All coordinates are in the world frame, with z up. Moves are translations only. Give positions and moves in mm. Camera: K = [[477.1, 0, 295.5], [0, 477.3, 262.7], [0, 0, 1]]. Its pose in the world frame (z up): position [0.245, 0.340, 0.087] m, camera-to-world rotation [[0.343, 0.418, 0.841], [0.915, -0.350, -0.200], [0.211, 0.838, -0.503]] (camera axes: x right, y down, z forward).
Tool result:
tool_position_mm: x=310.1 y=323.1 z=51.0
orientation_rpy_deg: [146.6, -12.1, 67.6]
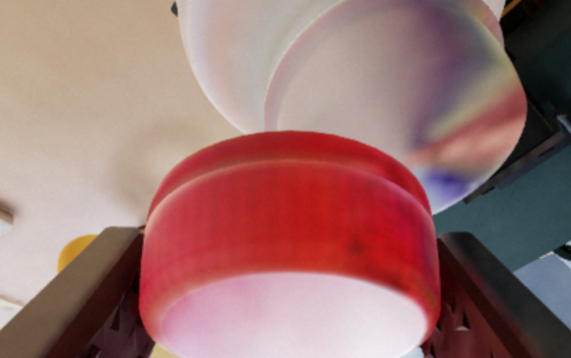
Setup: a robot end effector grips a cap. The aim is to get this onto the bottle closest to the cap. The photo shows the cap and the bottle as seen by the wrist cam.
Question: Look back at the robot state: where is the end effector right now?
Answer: x=310.1 y=323.1 z=51.0
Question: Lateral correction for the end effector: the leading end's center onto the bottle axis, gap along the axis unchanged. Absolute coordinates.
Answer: x=311.7 y=343.1 z=51.0
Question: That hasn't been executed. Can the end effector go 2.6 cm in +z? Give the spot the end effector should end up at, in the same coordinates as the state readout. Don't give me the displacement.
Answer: x=310.1 y=323.1 z=77.0
